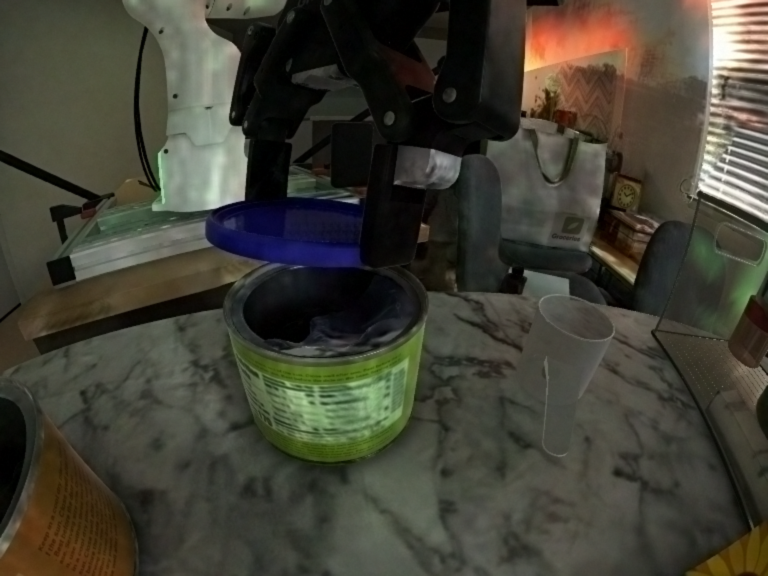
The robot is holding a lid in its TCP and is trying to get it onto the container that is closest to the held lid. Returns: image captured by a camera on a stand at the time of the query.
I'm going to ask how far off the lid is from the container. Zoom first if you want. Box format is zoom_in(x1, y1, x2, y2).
zoom_in(110, 110, 520, 520)
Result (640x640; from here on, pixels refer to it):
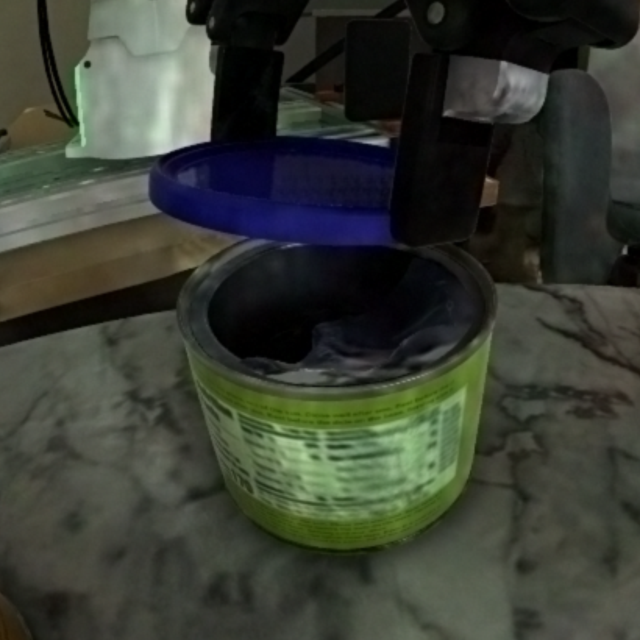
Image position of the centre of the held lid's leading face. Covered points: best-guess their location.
(313, 190)
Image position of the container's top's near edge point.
(346, 391)
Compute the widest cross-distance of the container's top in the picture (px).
321 px
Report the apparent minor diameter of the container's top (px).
169 px
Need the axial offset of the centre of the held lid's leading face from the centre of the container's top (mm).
20.3 mm
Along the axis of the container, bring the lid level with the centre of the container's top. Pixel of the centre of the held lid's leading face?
(316, 258)
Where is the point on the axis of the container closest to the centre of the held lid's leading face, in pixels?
(333, 210)
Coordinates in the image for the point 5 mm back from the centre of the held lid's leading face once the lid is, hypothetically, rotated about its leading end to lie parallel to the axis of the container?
(313, 172)
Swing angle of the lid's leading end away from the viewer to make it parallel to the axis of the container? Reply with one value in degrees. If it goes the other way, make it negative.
5
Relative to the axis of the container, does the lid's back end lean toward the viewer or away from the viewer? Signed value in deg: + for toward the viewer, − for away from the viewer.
-5
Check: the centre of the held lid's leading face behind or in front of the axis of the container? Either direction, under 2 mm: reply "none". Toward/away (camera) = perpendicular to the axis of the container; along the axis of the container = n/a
behind
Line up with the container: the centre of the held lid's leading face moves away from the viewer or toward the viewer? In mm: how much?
toward, 14.8 mm
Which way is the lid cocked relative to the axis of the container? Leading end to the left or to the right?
left
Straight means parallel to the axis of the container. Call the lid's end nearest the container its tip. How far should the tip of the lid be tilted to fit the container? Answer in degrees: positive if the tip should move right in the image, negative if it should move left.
+6°
